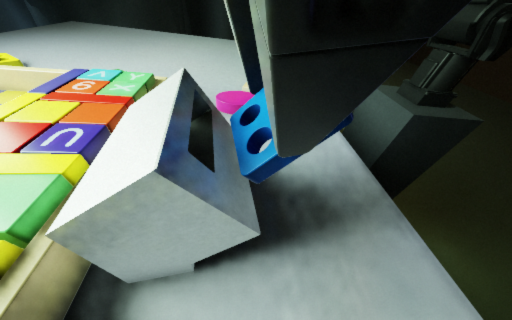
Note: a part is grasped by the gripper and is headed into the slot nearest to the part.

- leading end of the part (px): [239, 147]
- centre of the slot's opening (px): [203, 123]
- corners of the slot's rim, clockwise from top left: [194, 88], [211, 108], [214, 173], [187, 151]
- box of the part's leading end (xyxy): [228, 118, 254, 185]
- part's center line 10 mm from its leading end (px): [255, 134]
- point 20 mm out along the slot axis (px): [241, 99]
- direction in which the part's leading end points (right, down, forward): [-0.77, 0.55, 0.32]
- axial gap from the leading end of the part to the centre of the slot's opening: 8 mm
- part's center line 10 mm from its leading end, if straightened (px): [257, 136]
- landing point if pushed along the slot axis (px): [226, 154]
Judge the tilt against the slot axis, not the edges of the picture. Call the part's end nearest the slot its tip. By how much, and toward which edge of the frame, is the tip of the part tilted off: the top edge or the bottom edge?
8.8° toward the bottom edge
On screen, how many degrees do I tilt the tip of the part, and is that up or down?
8.8°, up
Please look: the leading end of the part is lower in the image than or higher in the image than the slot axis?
lower
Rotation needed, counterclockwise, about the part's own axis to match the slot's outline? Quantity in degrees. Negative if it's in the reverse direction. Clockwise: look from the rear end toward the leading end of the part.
-0.7
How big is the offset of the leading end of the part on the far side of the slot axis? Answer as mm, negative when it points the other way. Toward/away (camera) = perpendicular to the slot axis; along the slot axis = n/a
+5
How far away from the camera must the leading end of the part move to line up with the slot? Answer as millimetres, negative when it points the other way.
-5
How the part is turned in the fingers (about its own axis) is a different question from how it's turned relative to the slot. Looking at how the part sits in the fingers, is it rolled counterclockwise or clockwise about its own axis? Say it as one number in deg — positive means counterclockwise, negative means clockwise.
+0.5
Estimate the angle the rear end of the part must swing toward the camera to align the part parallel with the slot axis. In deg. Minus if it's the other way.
-5.3
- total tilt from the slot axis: 10.3°
